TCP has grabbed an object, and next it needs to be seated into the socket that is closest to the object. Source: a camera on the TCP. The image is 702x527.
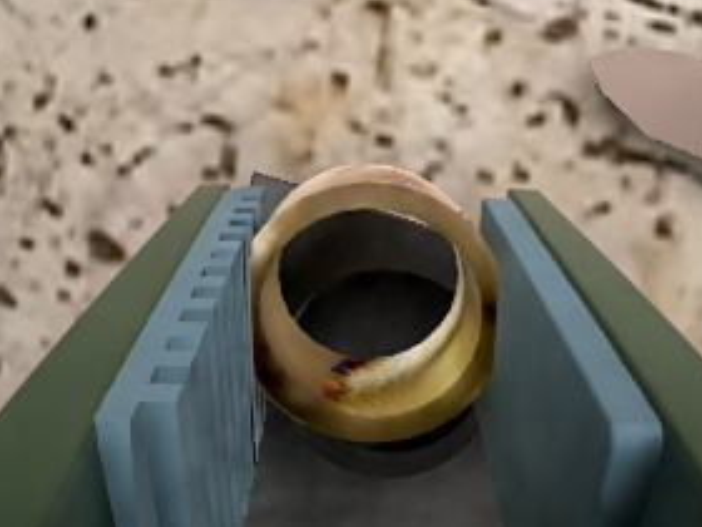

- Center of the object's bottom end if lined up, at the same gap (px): (382,389)
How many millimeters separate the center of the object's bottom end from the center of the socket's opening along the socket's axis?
Unclear when looking along the axis: probably 4 to 15 mm. A look from the side would settle it.
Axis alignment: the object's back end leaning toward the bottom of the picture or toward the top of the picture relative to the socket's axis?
Down
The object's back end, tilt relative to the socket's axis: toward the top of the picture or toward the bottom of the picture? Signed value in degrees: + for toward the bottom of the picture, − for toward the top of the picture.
8
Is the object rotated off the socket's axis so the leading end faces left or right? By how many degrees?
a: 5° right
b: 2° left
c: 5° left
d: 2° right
c
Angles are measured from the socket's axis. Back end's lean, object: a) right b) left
a
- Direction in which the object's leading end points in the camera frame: [0.01, -0.26, 0.97]
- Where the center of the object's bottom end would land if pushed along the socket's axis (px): (371,270)
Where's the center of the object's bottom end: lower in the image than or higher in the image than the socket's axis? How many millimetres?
Higher, 14 mm
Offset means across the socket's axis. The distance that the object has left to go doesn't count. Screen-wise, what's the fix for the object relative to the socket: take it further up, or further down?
Take it further down on the screen.
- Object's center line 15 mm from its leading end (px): (370,310)
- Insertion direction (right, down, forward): [0.09, -0.13, 0.99]
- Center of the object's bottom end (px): (368,275)
